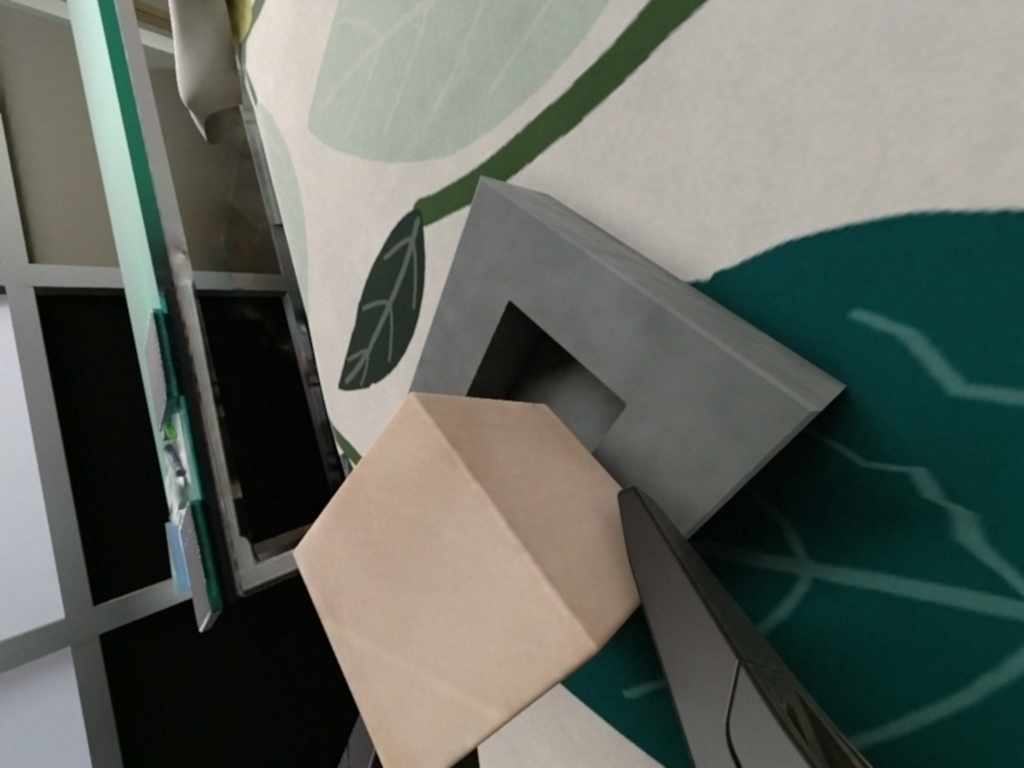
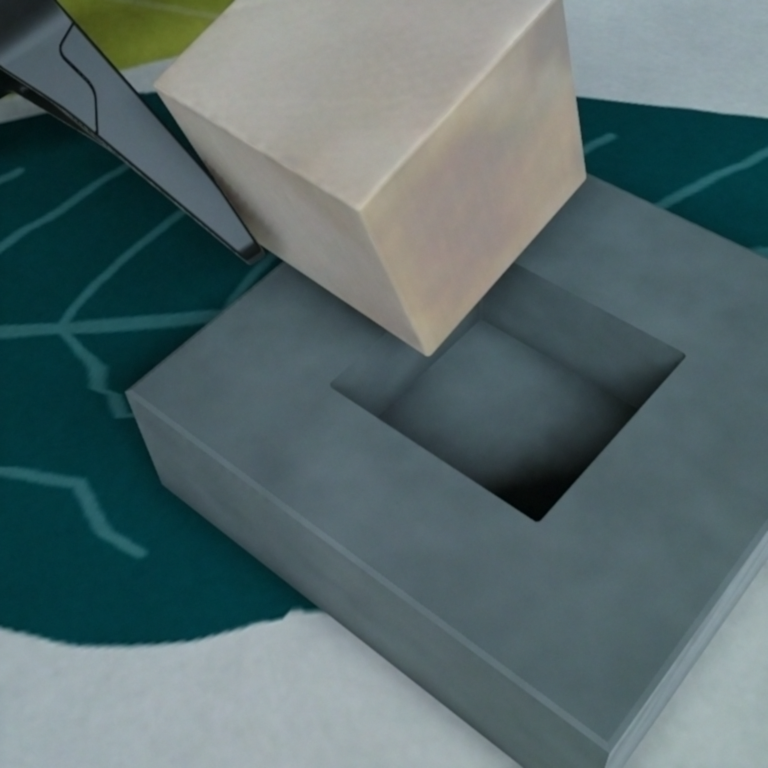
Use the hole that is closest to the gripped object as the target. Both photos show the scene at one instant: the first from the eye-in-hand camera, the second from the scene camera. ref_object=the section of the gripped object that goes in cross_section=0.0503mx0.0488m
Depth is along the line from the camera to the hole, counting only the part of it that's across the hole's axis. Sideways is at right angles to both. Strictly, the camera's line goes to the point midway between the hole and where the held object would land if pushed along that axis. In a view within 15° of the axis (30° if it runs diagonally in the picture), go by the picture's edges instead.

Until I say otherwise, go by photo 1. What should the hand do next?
Swing the gripped object's back end 6.4° toward the bottom of the picture and 15.4° to the far side, pivoting on its leading end. Roll it 2.9° counterclockwise, as seen from its back end. Shift the gripped object 34 mm toward the top of the picture and 4 mm to the far side. Then guide it straight in.
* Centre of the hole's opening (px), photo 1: (526, 409)
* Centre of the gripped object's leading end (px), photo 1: (546, 531)
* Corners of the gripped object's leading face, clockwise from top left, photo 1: (544, 401), (683, 554), (548, 668), (448, 514)
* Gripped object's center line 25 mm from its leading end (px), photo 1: (492, 555)
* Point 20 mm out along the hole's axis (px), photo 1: (479, 421)
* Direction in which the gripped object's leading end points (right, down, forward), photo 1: [0.55, 0.08, 0.83]
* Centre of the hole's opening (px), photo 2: (507, 370)
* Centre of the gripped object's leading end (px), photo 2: (416, 211)
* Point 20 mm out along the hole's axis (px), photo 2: (512, 301)
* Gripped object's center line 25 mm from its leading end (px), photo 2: (385, 134)
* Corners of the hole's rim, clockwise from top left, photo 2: (328, 385), (480, 244), (687, 354), (541, 525)
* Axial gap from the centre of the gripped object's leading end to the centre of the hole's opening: 15 mm
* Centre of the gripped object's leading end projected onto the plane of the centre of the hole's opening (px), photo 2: (418, 264)
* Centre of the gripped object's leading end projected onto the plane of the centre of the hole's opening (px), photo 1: (579, 511)
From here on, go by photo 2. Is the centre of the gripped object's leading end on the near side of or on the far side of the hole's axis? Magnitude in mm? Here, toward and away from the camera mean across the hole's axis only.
29 mm to the far side
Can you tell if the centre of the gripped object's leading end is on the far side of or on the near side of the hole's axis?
Far side
